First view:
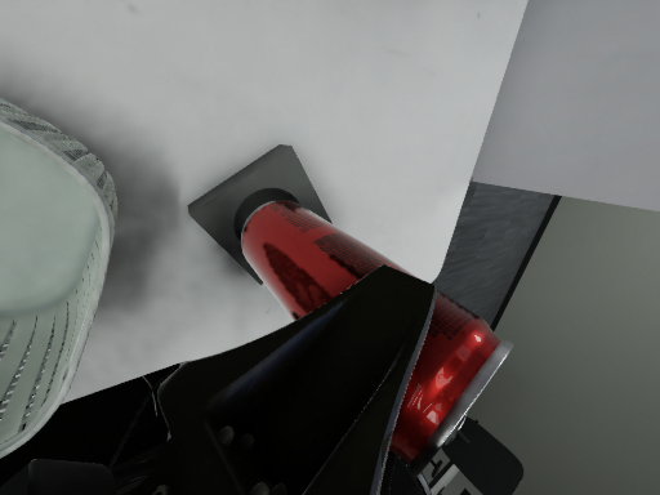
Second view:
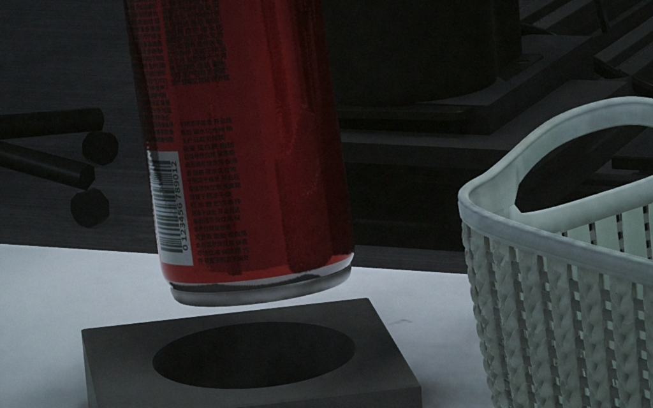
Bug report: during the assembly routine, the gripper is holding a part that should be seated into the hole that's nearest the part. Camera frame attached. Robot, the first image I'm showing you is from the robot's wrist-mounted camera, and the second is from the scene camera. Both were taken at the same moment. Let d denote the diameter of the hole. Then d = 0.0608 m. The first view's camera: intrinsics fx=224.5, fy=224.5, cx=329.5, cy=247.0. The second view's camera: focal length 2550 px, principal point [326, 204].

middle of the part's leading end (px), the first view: [275, 233]
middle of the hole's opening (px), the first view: [271, 224]
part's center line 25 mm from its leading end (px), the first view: [291, 247]
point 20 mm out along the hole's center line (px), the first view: [280, 231]
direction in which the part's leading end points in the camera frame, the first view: [-0.60, -0.45, 0.66]
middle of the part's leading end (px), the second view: [262, 288]
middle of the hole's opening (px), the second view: [254, 354]
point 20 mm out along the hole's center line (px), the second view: [249, 290]
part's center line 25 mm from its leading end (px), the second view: [251, 205]
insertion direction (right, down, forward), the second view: [0.06, 0.96, 0.27]
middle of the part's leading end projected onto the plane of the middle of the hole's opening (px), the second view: [267, 355]
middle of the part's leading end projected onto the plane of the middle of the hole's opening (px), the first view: [267, 224]
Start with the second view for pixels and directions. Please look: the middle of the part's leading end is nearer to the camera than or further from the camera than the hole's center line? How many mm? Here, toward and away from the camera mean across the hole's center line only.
1.7 mm nearer
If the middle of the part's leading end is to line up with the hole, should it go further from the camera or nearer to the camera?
further
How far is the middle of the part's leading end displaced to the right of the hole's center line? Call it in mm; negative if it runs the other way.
3.9
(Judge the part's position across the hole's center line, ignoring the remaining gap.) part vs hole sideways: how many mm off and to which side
3.9 mm, right
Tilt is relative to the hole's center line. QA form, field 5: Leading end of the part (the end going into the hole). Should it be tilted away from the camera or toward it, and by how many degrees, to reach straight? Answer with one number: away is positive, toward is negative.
8°
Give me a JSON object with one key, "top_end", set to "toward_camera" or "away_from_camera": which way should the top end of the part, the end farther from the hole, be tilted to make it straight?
{"top_end": "toward_camera"}
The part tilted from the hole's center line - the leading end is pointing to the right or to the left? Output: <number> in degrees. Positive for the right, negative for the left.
3
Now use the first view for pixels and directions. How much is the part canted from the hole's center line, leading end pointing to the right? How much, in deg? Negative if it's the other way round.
-6
